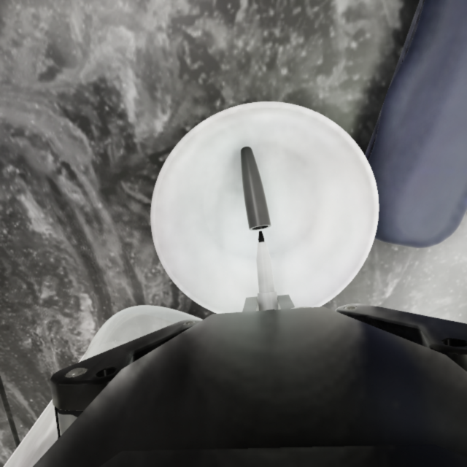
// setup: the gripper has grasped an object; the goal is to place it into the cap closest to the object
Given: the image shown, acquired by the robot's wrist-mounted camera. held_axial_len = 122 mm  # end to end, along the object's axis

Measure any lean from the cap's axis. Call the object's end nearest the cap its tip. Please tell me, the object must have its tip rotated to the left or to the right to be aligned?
To the left.
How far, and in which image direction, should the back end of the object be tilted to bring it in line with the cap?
4° to the right
